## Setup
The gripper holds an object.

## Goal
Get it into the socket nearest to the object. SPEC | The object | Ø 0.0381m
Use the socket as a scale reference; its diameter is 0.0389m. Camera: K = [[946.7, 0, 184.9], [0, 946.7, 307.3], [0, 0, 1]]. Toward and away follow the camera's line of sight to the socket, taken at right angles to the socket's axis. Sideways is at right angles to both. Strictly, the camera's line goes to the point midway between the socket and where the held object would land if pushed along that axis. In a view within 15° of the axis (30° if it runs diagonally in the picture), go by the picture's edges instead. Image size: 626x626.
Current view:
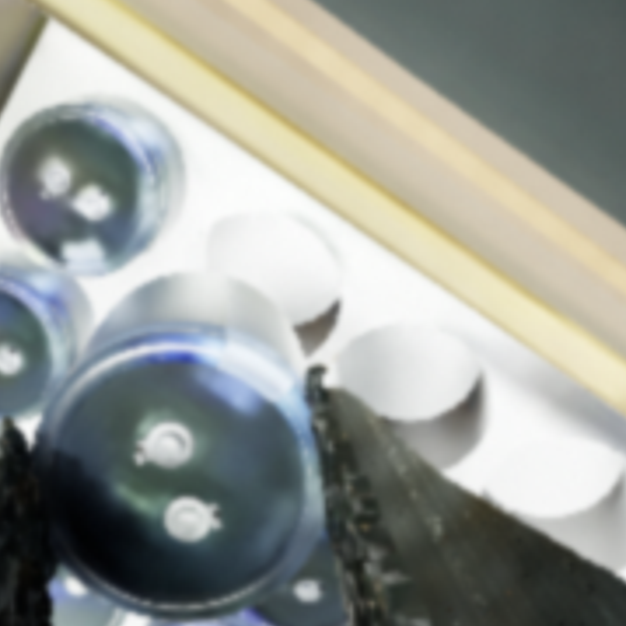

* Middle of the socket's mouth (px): (257, 294)
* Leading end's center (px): (195, 377)
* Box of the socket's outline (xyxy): [176, 212, 341, 371]
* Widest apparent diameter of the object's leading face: 218 px
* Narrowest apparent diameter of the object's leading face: 209 px
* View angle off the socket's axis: 19.0 deg
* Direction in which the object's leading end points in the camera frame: [0.05, -0.19, 0.98]
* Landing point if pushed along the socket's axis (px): (251, 280)
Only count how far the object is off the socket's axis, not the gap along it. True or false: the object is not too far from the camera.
True
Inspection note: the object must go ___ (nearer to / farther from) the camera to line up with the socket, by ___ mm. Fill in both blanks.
Farther from, 2 mm
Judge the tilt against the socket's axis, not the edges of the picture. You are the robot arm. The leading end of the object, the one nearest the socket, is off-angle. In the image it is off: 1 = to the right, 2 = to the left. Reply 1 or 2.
2
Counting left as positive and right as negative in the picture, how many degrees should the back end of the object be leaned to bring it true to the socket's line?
5.8°
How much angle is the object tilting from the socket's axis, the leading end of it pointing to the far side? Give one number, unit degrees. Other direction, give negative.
10.5
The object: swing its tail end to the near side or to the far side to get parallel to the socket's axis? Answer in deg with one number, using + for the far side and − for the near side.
10.5
